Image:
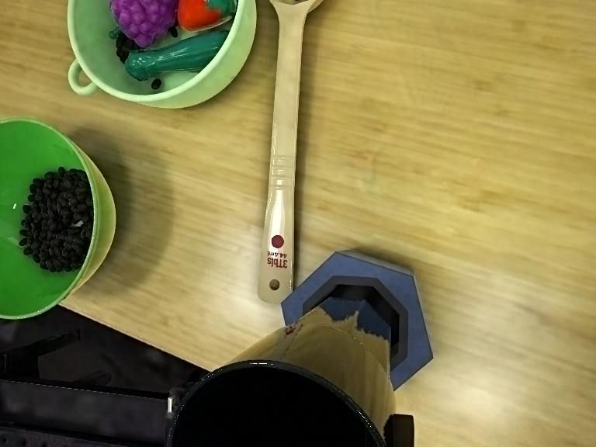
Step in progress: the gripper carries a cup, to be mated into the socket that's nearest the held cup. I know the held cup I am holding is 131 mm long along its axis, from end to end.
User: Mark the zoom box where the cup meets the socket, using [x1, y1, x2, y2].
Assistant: [210, 217, 440, 447]
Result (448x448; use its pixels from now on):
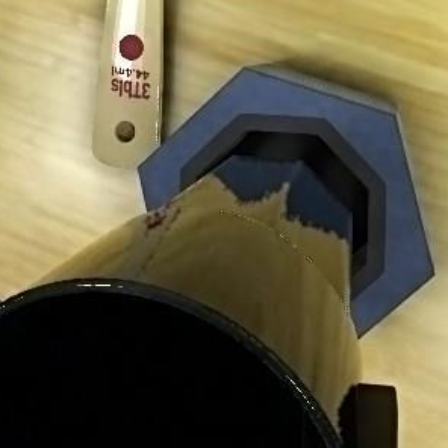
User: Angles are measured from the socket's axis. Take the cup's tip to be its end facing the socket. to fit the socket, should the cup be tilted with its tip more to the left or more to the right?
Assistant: left
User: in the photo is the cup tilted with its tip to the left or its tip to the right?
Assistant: right
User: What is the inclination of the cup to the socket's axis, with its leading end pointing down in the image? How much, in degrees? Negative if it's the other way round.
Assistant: -7
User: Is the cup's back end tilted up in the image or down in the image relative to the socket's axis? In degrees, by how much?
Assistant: down, 7 degrees
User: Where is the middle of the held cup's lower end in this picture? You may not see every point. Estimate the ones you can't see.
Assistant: (267,238)
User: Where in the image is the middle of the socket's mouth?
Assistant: (278,219)
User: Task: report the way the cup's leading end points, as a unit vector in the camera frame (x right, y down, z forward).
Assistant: [0.29, -0.08, 0.95]
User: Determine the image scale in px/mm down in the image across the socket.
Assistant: 3.0
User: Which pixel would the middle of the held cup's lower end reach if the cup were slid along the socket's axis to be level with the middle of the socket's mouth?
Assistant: (280,218)
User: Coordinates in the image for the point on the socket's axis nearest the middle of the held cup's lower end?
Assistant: (265,238)
